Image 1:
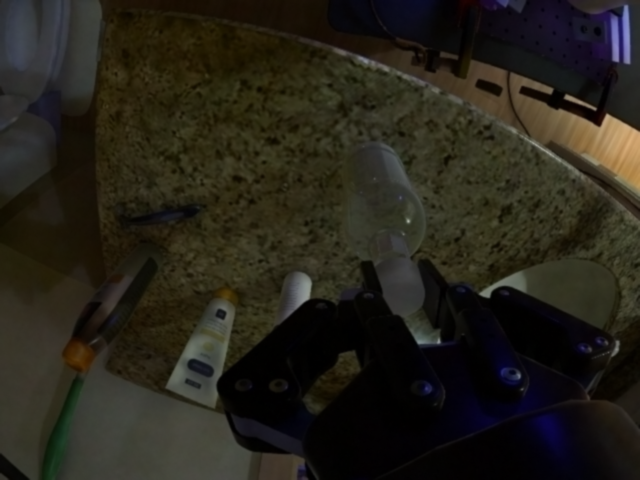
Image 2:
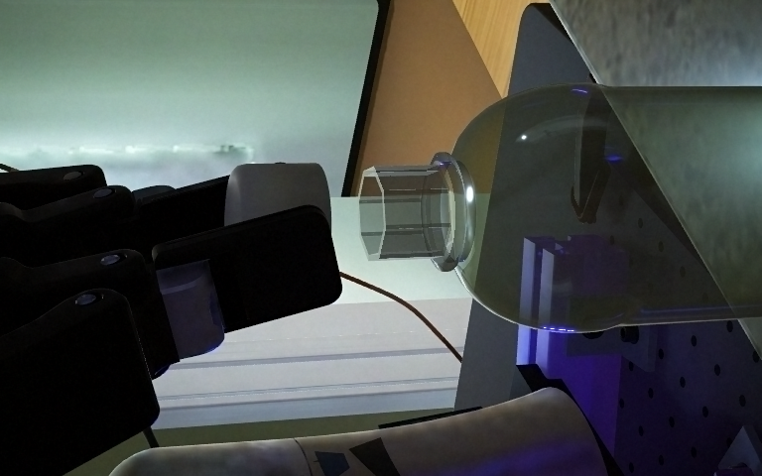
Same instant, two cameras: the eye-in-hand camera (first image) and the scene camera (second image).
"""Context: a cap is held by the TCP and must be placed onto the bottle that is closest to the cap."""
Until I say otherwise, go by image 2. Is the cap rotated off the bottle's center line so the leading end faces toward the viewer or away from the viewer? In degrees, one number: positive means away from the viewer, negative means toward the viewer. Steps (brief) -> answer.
Leading end at (317, 224)
10 mm back along its center line: (273, 224)
If it were straight, that would be at (274, 225)
The difference has a component of 0.1 px away from the viewer
At about 0.97 px/mm, that's 0.1 / 0.97 = 0.1 mm
Its tail end leans asin(0.1 / 10) = 1° that way, so its leading end points toward the viewer
Final answer: -1
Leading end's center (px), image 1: (394, 276)
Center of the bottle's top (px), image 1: (392, 265)
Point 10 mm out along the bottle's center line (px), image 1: (395, 276)
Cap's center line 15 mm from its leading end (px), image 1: (398, 296)
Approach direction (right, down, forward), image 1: [0.05, -0.56, 0.83]
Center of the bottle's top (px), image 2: (370, 213)
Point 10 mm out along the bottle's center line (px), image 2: (328, 215)
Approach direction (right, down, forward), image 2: [0.96, -0.03, 0.29]
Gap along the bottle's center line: 12.9 mm
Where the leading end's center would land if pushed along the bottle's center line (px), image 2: (371, 222)
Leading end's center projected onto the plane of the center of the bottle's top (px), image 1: (391, 262)
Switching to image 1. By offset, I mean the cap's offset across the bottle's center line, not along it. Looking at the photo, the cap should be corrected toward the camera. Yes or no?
No
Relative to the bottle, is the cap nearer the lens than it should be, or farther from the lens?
Nearer
